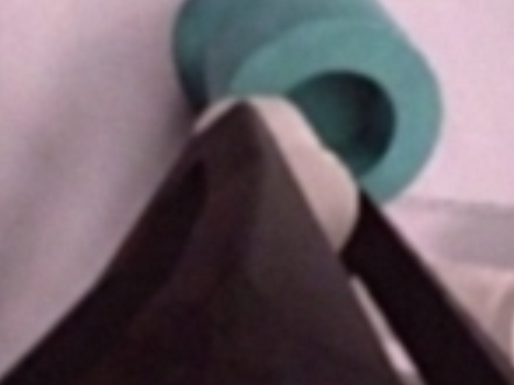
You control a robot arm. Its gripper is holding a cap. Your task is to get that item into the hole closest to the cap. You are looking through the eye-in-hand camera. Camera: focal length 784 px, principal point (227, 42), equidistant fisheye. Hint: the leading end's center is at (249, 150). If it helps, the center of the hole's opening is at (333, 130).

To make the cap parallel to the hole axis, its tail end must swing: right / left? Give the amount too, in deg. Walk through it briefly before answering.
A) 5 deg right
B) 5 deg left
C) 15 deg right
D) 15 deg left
Leading end at (249, 150)
10 mm back along its center line: (260, 173)
If it were straight, that would be at (256, 177)
The difference has a component of 5.1 px right
At about 5.44 px/mm, that's 5.1 / 5.44 = 0.9 mm
Its tail end leans asin(0.9 / 10) = 5° that way, so its leading end points left
So: B
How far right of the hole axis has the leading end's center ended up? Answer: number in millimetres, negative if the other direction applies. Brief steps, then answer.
Leading end at (249, 150), hole at (333, 130)
Gap along the axis ≈ 3.6 mm
Pushed straight in, it lands at (247, 141)
Its miss has a component of 84.8 px left
Scale that way ≈ 5.01 px/mm
Offset = 84.8 / 5.01 = 16.9 mm
So: -16.9
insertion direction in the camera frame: [-0.09, -0.37, 0.92]
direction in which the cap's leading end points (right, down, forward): [-0.16, -0.30, 0.94]
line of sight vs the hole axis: 31 deg
